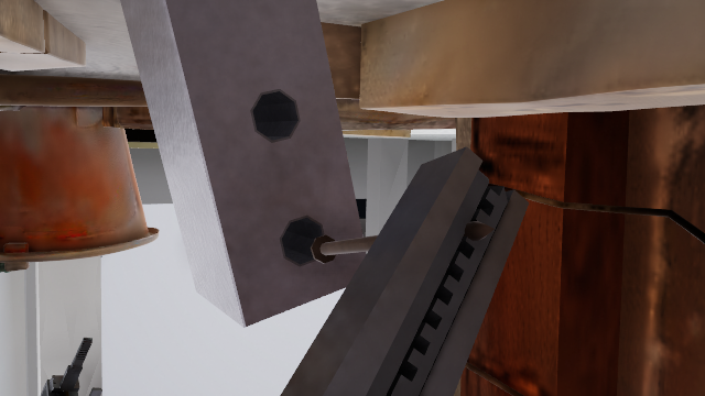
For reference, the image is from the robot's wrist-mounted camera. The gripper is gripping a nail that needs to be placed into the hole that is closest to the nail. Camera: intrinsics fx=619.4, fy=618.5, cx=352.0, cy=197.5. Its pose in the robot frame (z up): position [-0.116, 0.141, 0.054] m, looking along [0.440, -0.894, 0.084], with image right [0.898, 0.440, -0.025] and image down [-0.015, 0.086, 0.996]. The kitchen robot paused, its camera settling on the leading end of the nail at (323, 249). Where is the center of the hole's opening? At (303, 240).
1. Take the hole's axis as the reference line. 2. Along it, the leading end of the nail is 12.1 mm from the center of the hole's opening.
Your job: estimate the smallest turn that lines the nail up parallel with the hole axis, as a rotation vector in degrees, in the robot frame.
[12, -1, -4]
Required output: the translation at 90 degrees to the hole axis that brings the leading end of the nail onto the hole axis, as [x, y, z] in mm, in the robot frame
[0.6, 0.0, -0.1]
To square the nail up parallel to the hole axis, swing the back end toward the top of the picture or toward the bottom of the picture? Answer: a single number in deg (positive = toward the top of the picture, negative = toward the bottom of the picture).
-10
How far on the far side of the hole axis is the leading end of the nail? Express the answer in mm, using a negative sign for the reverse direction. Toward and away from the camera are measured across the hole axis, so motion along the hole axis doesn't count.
-0.5
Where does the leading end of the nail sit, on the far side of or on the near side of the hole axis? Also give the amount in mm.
0.5 mm to the near side
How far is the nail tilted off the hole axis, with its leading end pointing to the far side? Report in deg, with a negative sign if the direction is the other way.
8
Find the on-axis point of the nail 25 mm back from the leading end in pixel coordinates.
(373, 243)
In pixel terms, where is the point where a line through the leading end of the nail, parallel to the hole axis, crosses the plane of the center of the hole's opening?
(301, 241)
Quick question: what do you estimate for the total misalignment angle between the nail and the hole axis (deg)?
13
